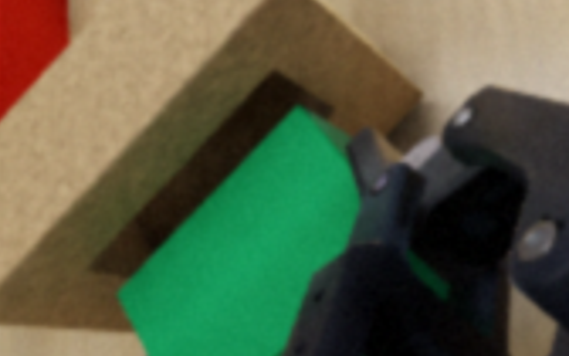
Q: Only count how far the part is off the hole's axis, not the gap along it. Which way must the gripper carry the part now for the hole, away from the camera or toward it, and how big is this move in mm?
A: Toward the camera, 7.9 mm.

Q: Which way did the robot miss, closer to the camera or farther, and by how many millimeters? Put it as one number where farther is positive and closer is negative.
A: +7.9 mm
